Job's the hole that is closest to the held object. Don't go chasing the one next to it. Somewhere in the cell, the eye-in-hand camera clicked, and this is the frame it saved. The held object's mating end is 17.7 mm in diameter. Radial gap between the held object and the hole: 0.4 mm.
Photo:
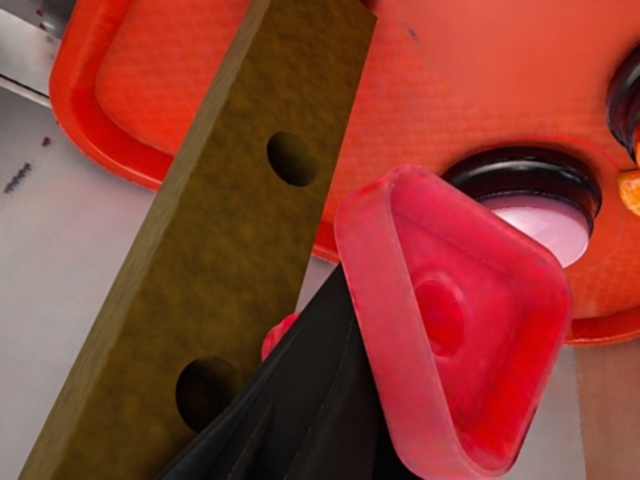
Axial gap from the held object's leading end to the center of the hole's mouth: 18 mm
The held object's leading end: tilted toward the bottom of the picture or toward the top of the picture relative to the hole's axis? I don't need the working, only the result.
Up
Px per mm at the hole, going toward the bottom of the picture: 4.4
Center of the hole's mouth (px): (212, 395)
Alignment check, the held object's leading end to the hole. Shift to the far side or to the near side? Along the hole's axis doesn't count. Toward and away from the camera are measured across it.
Near side
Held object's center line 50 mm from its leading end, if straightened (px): (455, 292)
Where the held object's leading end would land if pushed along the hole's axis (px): (246, 374)
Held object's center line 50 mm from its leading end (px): (461, 311)
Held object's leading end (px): (287, 358)
